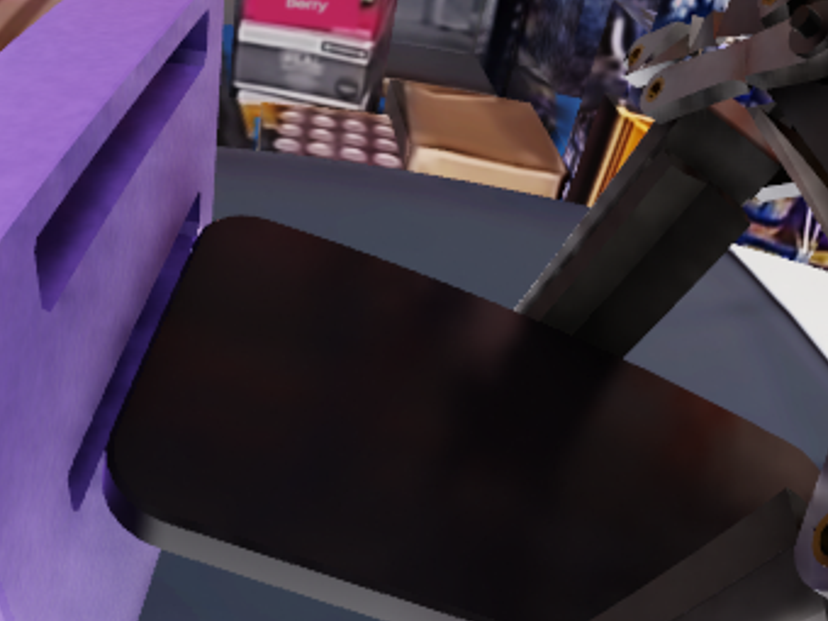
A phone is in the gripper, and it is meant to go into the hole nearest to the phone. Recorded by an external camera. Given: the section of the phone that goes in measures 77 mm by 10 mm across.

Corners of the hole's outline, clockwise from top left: [201, 186], [199, 231], [74, 521], [66, 475]
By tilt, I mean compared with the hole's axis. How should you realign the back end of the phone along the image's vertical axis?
Tilt it up
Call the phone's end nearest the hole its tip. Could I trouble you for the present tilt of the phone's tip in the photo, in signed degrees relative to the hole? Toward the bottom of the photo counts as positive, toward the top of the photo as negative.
-7°
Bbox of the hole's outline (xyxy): [66, 186, 201, 521]
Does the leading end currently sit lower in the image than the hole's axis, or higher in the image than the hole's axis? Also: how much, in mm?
1.0 mm lower
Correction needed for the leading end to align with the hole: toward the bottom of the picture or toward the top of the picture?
Up
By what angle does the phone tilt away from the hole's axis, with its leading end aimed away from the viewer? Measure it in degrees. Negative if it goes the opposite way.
-6
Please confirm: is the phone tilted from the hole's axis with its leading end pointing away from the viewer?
No
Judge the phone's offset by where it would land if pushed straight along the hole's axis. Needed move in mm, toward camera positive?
-3.1 mm
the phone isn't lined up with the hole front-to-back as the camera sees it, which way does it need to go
back, away from the camera
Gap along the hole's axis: 2.7 mm
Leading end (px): [156, 334]
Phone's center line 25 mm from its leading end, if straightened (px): [298, 362]
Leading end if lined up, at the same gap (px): [161, 329]
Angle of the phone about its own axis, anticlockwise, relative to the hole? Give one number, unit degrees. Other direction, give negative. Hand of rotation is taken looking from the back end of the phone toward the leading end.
0
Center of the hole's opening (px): [146, 326]
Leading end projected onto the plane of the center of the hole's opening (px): [141, 331]
